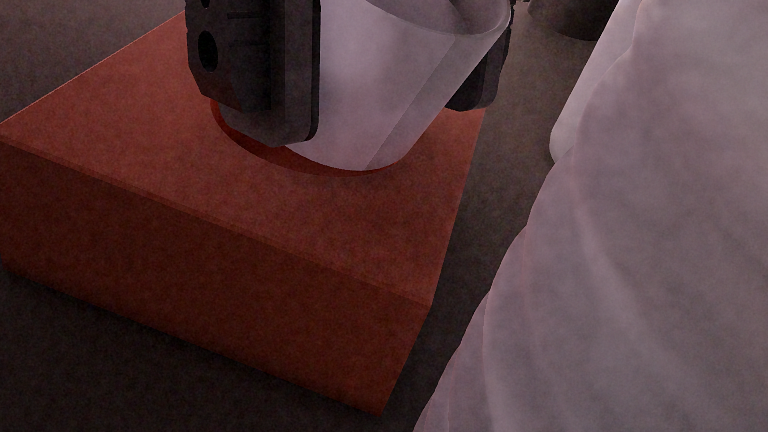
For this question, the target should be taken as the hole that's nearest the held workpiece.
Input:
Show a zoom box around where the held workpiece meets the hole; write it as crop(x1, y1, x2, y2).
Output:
crop(170, 0, 520, 350)
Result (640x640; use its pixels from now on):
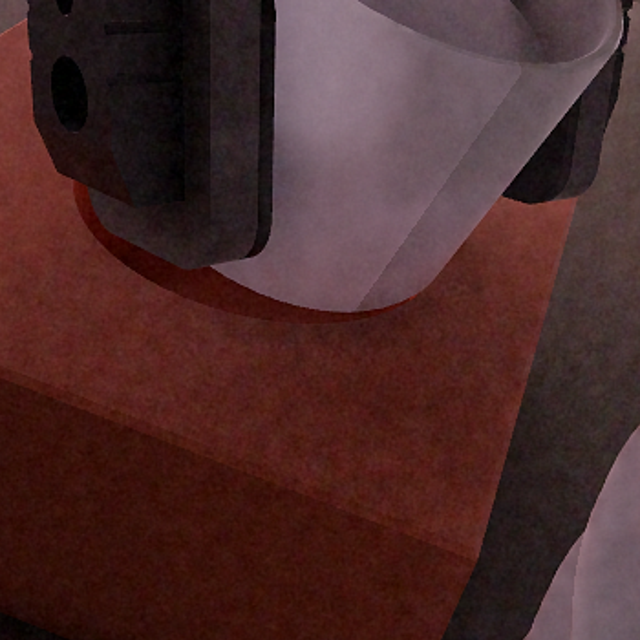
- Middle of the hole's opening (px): [263, 209]
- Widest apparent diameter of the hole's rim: 374 px
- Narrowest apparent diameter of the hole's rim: 192 px
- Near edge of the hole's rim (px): [236, 314]
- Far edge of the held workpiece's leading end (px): [318, 91]
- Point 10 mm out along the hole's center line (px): [279, 135]
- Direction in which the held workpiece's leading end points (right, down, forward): [-0.41, 0.60, 0.69]
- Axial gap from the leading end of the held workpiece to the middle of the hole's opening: 5.6 mm
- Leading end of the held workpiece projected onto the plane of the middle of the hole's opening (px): [283, 225]
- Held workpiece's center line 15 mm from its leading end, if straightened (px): [322, 65]

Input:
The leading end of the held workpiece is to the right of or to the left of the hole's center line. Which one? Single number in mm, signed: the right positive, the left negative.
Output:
2.8

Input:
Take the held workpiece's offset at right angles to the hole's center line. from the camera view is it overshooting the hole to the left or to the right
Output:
to the right

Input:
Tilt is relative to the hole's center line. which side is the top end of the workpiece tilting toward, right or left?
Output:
right

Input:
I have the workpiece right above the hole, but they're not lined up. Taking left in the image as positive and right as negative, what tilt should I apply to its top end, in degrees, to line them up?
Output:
10°

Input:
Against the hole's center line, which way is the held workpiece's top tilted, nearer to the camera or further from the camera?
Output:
Nearer

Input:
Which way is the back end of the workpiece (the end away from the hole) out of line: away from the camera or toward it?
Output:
Toward it

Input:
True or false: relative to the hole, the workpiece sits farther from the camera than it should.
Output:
False
